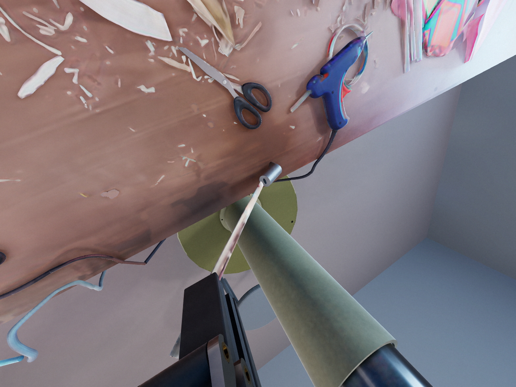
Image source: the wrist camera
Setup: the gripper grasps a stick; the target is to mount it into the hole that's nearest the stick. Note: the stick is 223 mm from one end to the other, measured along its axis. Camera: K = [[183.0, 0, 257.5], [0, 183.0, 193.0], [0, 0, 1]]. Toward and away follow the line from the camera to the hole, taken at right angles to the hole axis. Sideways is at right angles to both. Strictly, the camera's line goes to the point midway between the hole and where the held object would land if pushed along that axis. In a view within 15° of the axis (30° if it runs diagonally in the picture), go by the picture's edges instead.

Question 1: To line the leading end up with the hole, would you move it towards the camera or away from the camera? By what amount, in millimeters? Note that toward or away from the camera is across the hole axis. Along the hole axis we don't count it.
2 mm away

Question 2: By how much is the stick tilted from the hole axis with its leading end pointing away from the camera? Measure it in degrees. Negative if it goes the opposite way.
16
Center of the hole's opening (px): [264, 181]
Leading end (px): [261, 183]
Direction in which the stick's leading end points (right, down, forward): [0.23, -0.48, 0.85]
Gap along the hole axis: 11 mm
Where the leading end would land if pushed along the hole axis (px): [265, 180]
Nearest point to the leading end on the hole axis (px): [261, 184]
